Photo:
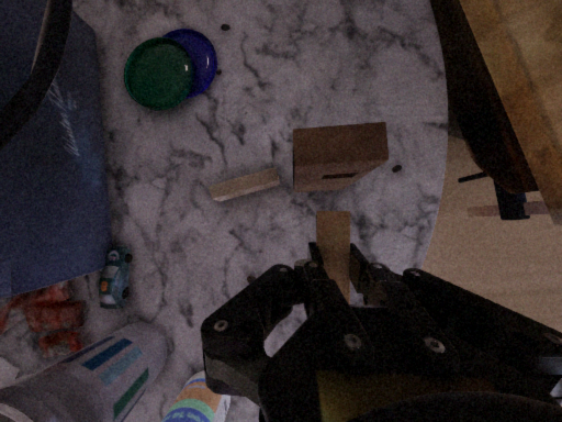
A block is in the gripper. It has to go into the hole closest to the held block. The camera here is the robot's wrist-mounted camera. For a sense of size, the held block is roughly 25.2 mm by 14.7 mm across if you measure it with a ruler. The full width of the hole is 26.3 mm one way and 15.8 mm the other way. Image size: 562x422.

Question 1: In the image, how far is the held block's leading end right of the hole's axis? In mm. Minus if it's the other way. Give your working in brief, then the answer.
Leading end at (332, 211), hole at (338, 176)
Gap along the axis ≈ 28.0 mm
Pushed straight in, it lands at (330, 177)
Its miss has a component of 8.6 px left
Scale that way ≈ 1.29 px/mm
Offset = 8.6 / 1.29 = 6.7 mm
Answer: -6.7

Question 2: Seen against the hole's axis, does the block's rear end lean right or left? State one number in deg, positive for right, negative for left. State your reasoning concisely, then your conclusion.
Leading end at (332, 211)
50 mm back along its center line: (332, 274)
If it were straight, that would be at (337, 274)
The difference has a component of 4.9 px left
At about 1.31 px/mm, that's 4.9 / 1.31 = 3.7 mm
Its rear end leans asin(3.7 / 50) = 4° that way, so its leading end points right
Answer: -4

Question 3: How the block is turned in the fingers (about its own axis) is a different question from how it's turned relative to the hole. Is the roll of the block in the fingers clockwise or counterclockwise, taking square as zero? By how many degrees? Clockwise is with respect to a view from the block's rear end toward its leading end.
counterclockwise, 10 degrees

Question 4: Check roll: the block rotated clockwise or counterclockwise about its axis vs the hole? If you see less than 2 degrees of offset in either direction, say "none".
counterclockwise
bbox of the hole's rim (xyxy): [321, 172, 358, 179]
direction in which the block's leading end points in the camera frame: [0.02, -1.00, 0.04]
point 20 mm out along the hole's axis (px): (340, 200)
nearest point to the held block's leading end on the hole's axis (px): (341, 210)
